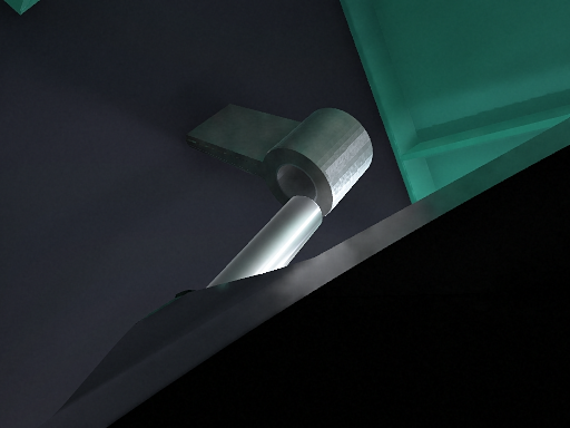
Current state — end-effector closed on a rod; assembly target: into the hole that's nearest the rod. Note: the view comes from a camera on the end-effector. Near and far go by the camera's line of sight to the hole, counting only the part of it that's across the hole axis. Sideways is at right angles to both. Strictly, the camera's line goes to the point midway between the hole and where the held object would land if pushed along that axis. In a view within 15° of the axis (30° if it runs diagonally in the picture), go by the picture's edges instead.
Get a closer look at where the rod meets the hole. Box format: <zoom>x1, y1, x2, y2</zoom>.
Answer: <zoom>220, 150, 390, 320</zoom>
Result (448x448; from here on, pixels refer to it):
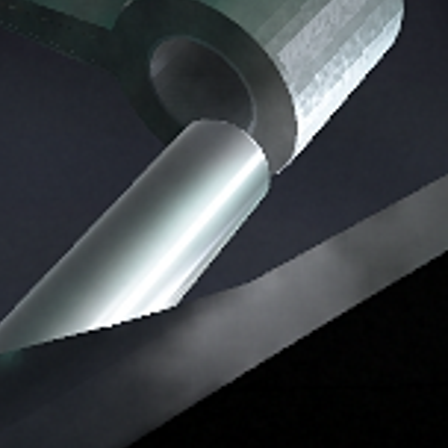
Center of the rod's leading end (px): (229, 156)
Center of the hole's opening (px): (200, 91)
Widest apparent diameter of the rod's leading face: 102 px
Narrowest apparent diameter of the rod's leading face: 67 px
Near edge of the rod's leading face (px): (254, 132)
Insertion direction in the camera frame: [0.57, -0.60, 0.56]
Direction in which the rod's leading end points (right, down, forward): [0.53, -0.57, 0.63]
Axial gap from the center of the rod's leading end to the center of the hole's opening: 1.3 mm
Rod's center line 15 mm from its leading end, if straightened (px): (138, 256)
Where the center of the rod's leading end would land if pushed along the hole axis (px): (236, 149)

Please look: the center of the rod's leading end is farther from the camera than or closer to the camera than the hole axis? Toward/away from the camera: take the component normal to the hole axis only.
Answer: Farther

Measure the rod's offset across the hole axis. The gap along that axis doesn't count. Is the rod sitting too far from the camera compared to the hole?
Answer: Yes

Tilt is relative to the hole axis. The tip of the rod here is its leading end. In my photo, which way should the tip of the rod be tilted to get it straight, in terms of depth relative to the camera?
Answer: Toward the camera

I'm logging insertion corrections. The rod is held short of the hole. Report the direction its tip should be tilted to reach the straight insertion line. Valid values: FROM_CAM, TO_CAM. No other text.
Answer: TO_CAM
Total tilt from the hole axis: 4.9°
